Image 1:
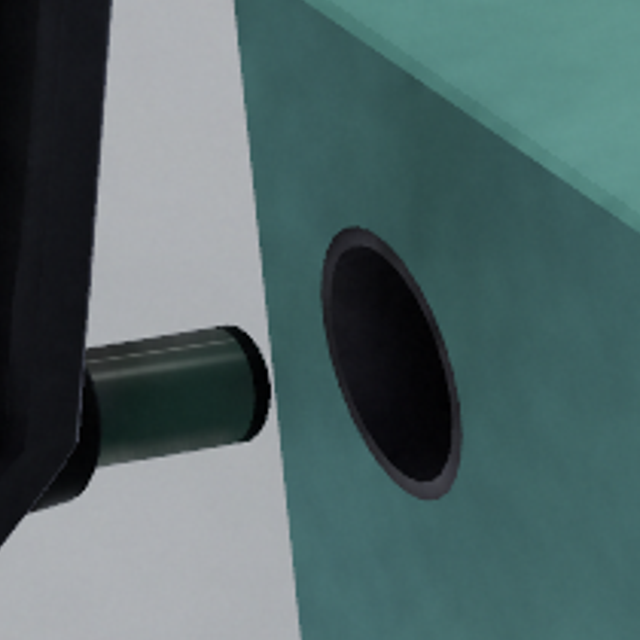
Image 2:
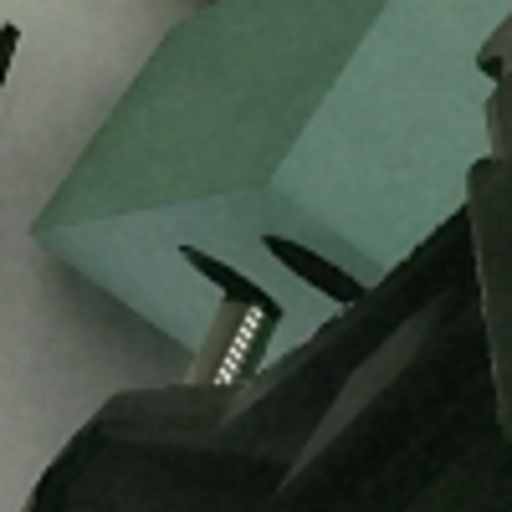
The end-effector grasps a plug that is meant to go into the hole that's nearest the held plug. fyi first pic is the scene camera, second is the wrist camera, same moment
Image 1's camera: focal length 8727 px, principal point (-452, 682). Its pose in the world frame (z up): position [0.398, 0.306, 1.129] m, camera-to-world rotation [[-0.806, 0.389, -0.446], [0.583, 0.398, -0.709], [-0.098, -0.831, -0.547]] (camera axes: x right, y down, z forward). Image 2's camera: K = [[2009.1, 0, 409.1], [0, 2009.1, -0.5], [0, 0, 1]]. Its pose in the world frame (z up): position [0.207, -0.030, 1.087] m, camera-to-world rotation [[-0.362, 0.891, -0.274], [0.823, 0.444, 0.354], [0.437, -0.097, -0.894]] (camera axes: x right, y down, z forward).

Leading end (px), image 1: (242, 382)
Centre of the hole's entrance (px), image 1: (390, 363)
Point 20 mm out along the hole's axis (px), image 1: (3, 493)
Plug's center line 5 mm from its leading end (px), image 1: (151, 397)
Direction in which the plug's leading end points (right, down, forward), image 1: [0.87, -0.16, 0.46]
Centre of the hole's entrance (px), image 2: (322, 275)
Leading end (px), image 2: (253, 305)
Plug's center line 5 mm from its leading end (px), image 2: (230, 353)
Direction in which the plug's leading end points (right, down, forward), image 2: [0.36, -0.79, 0.49]
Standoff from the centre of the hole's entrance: 5.8 mm
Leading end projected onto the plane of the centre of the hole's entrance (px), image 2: (287, 251)
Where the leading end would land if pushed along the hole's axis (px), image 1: (351, 346)

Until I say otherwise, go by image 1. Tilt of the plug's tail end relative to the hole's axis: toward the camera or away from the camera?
Toward

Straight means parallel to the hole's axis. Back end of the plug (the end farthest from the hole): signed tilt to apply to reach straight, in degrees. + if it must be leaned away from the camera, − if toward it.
10°

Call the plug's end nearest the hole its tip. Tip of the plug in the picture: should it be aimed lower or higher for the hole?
higher

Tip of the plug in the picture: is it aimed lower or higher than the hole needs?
lower

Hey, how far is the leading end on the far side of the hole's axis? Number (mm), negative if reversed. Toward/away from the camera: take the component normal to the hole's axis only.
3.6

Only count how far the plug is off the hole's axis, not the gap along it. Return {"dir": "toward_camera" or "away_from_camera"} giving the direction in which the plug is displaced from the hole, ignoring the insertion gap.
{"dir": "away_from_camera"}
